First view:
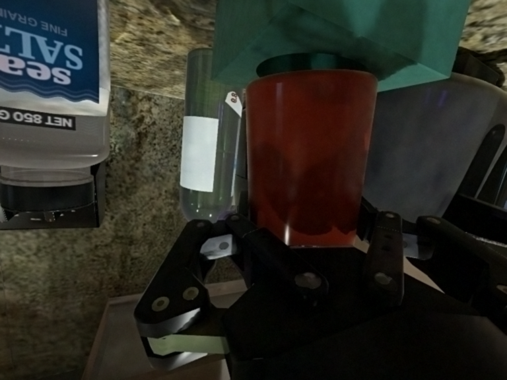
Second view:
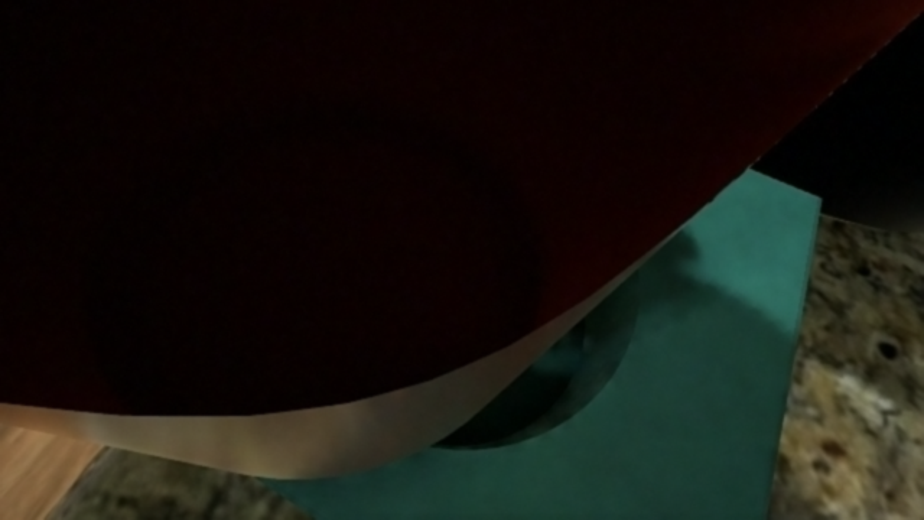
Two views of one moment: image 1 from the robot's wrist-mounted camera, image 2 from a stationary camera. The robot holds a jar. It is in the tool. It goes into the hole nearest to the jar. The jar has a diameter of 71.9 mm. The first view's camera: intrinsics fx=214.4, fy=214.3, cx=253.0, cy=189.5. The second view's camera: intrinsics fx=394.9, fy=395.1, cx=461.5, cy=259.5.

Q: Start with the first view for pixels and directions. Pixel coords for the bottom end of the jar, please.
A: x=307, y=80
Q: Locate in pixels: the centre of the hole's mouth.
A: x=310, y=77
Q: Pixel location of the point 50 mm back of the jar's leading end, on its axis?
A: x=303, y=166
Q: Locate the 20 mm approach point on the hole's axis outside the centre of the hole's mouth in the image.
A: x=305, y=108
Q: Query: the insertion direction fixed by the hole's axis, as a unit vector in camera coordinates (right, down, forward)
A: [0.12, -0.97, -0.19]
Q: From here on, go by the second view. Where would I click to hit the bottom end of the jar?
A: x=343, y=253
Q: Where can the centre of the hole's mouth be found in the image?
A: x=465, y=256
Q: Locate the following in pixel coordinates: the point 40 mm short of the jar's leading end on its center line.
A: x=312, y=32
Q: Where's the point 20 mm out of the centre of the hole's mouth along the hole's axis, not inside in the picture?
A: x=471, y=204
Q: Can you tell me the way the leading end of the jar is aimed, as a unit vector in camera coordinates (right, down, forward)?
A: [-0.18, 0.52, 0.84]
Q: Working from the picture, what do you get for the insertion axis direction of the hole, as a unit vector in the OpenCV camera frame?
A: [-0.04, 0.41, 0.91]
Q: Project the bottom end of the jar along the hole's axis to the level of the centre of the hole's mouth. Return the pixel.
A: x=353, y=272
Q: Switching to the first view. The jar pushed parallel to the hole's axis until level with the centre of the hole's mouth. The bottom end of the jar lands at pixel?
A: x=310, y=63
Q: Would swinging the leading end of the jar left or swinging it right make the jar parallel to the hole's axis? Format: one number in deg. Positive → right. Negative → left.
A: 6
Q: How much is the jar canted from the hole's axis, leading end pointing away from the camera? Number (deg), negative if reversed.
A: -9
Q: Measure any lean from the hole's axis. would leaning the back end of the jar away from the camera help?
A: no
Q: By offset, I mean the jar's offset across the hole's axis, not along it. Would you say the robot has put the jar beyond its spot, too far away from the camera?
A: No
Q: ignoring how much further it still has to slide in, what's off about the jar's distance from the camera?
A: it's too close
